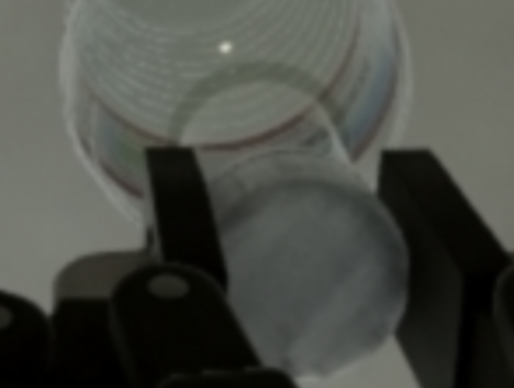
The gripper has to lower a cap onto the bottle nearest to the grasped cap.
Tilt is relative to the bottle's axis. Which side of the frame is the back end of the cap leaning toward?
Right
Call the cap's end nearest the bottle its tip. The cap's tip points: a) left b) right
a
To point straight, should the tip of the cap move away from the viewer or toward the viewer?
toward
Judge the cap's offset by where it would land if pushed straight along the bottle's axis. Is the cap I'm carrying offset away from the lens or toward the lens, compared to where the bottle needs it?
It's offset away from the lens.
